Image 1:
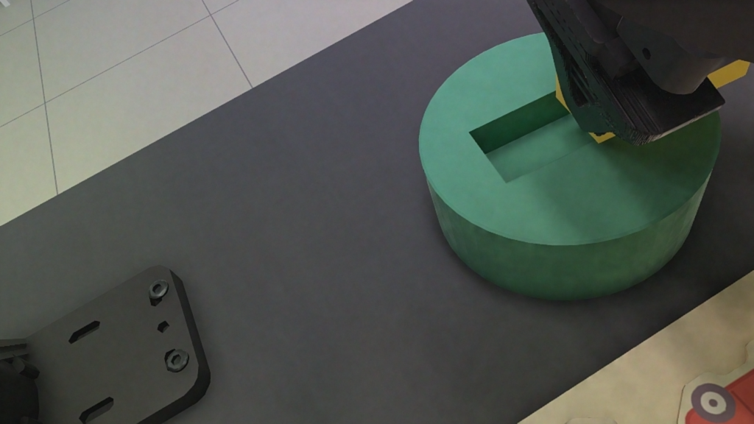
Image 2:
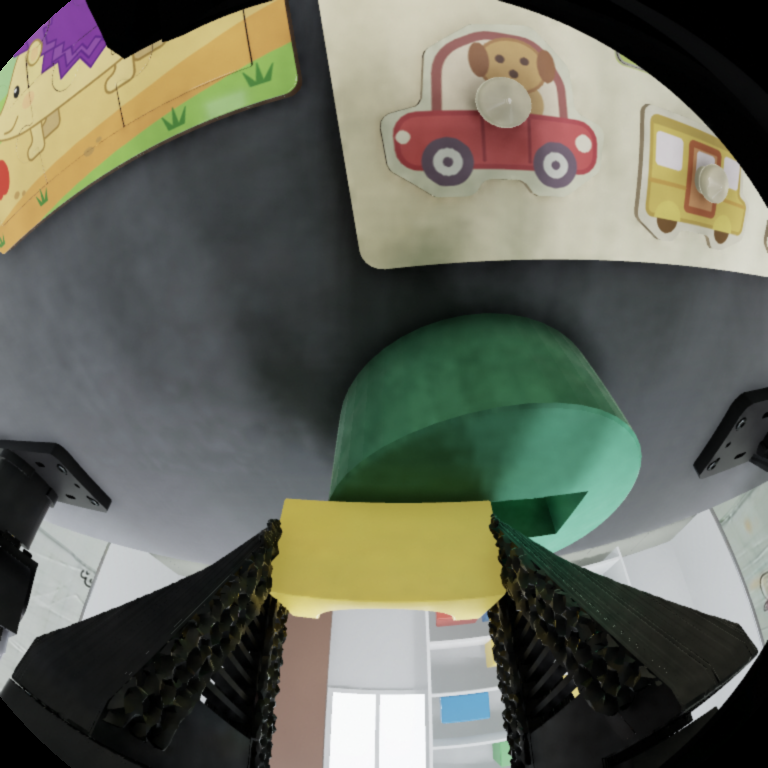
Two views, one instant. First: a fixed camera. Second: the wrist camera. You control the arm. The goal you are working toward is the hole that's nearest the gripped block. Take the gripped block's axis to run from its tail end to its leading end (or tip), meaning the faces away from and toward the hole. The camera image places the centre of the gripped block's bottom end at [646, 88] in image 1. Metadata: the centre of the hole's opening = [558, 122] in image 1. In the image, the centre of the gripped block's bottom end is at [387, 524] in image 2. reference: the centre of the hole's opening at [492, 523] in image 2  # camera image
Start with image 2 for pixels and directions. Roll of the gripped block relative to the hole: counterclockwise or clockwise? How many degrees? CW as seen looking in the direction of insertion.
1° clockwise
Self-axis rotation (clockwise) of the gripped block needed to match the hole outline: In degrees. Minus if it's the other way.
-1
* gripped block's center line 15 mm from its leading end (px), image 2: [386, 569]
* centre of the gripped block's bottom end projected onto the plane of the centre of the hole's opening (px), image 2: [387, 522]
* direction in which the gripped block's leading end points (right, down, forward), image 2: [0.02, -0.63, 0.78]
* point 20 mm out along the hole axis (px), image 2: [502, 580]
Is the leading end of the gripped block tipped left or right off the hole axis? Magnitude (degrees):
0°
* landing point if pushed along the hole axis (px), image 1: [646, 89]
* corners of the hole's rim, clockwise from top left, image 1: [468, 132], [605, 66], [655, 111], [506, 183]
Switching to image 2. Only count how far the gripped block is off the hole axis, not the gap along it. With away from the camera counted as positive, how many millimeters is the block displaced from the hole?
-9.4 mm
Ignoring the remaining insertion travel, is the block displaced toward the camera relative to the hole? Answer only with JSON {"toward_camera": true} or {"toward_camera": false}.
{"toward_camera": true}
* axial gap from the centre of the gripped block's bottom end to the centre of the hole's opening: 0.5 mm
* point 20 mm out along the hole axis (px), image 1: [558, 82]
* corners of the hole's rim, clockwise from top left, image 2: [402, 505], [588, 491], [556, 533], [400, 546]
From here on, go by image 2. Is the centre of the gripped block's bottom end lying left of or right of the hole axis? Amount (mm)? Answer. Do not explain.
33.1 mm left
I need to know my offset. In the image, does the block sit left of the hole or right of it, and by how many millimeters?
Left of it, 33.1 mm
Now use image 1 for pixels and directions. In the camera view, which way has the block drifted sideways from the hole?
To the right
